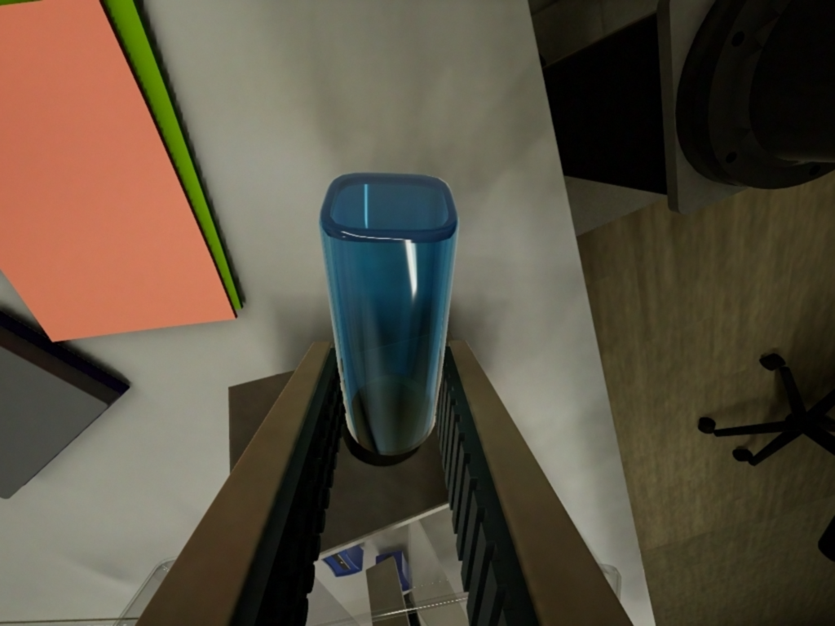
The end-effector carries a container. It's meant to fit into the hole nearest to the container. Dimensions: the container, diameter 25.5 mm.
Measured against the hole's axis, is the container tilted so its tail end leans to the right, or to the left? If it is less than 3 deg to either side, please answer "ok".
ok
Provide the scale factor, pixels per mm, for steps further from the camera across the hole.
3.0
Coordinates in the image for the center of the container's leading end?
(391, 409)
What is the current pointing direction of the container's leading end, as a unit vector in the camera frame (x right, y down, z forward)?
[-0.05, 0.71, 0.71]
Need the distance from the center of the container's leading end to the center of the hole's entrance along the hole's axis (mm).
19
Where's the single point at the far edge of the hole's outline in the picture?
(384, 380)
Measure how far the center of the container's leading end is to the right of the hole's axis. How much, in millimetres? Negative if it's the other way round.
2
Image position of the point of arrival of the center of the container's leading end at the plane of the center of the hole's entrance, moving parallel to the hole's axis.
(391, 428)
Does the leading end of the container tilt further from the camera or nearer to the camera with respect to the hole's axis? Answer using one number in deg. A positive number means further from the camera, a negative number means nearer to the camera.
-9
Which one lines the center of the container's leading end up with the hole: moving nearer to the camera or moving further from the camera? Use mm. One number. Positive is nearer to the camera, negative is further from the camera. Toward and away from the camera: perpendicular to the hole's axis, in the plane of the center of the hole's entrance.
-3
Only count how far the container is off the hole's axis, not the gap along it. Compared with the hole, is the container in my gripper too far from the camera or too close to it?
It's too close to the camera.
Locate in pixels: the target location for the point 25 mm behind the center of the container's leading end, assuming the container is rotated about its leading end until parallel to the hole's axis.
(392, 371)
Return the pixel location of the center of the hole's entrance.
(384, 420)
